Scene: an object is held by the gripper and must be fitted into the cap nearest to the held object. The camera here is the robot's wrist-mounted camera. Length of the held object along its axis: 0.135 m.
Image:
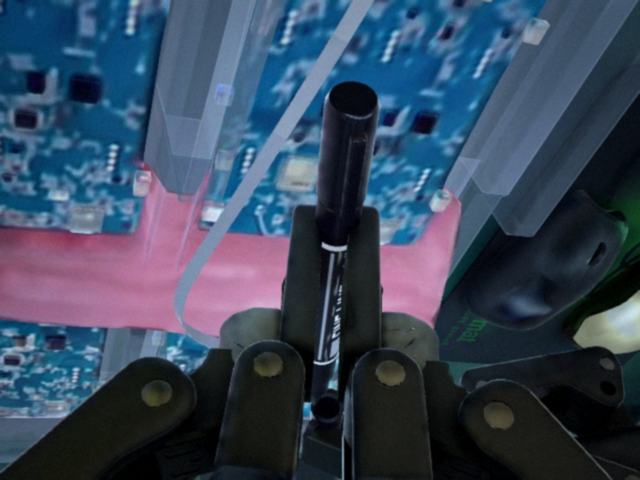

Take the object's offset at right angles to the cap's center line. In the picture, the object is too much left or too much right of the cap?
Too much left

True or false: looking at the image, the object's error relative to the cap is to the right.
False

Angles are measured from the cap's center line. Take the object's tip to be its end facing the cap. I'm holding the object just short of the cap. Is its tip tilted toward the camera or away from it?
Away from the camera.

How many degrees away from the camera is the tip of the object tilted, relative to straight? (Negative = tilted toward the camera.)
6°

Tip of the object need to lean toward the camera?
Yes
